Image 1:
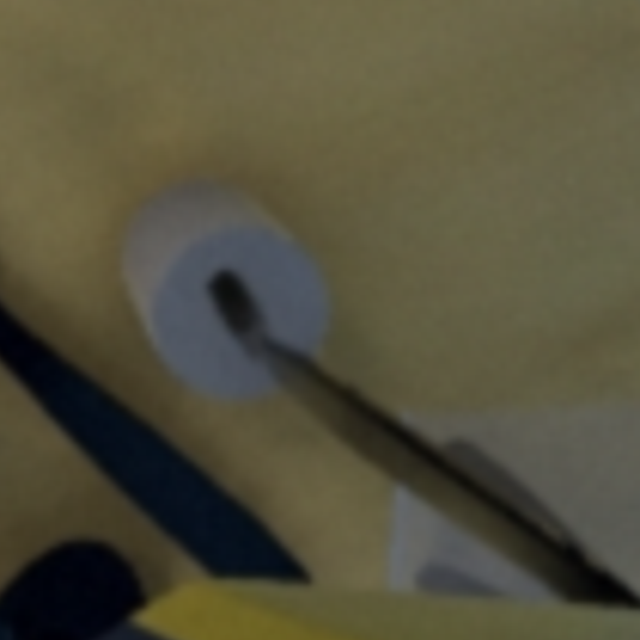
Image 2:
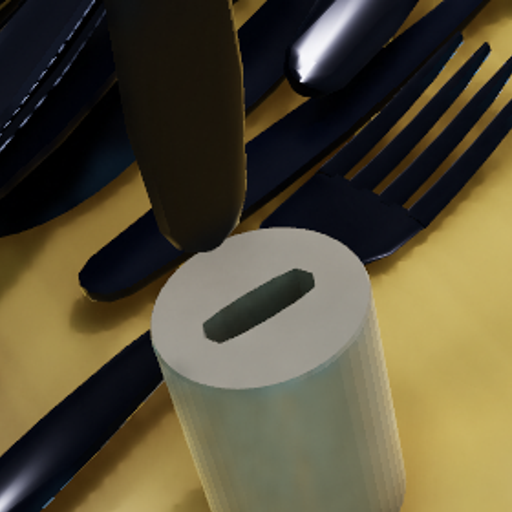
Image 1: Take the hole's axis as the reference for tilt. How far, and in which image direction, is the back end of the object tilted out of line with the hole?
6° to the right

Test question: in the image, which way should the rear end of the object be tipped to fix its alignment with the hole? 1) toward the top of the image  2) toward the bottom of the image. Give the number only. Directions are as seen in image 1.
2

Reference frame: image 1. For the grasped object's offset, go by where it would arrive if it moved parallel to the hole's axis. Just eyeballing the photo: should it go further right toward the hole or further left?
It should go further left.

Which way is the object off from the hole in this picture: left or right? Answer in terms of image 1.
right

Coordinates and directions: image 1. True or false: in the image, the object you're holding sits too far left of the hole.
False

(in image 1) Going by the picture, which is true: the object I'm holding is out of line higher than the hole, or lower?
lower
